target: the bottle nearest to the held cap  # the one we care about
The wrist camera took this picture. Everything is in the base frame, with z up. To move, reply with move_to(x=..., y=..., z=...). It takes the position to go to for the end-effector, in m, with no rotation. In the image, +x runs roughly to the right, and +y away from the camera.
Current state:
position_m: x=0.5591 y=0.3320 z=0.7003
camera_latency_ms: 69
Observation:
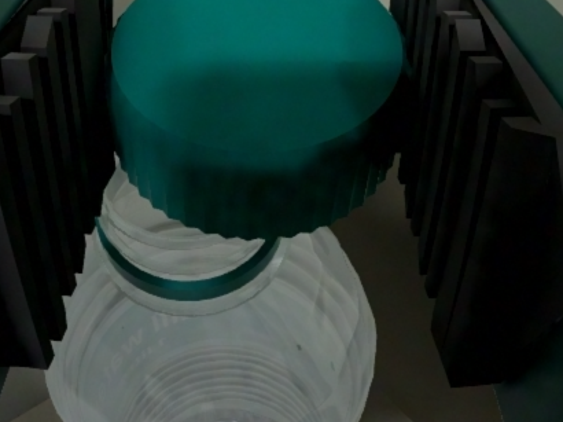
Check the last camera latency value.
69 ms
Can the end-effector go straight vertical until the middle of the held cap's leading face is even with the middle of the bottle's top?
move_to(x=0.5591, y=0.3320, z=0.6784)
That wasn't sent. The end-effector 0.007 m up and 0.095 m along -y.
move_to(x=0.5591, y=0.2370, z=0.7073)
